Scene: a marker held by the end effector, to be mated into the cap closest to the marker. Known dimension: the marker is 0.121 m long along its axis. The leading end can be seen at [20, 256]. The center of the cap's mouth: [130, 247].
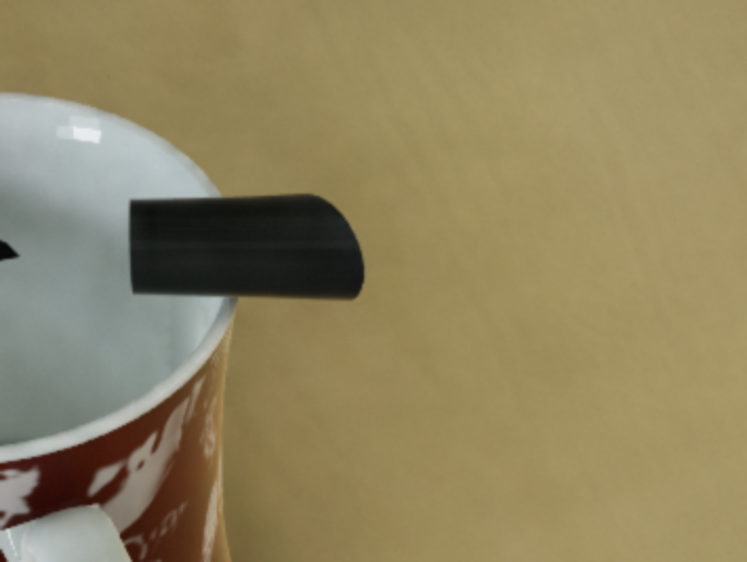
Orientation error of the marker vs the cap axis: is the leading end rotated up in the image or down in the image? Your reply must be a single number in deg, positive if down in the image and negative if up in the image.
18

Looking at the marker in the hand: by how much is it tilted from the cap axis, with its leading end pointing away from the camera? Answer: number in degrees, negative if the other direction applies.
12

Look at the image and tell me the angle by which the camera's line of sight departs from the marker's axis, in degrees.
82°

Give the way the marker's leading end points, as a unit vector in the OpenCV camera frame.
[0.91, 0.30, 0.30]

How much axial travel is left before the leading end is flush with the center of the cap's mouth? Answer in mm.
18.4 mm

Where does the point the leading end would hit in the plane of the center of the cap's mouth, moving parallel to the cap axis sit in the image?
[132, 254]
